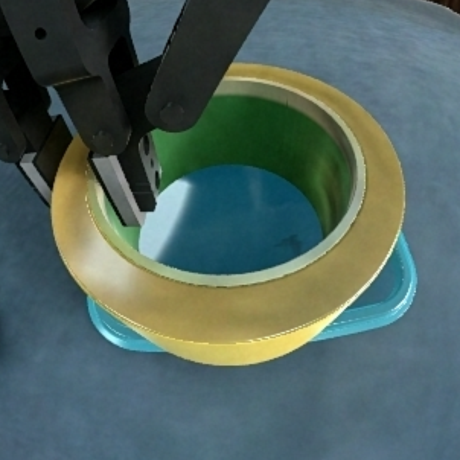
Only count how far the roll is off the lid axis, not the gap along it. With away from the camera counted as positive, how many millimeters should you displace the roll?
12.8 mm
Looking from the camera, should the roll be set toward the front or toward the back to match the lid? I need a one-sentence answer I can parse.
It should be set toward the back.
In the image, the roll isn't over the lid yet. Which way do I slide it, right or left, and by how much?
Right, 8.9 mm
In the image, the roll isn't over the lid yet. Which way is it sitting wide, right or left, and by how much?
Left, 8.9 mm
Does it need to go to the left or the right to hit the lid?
right
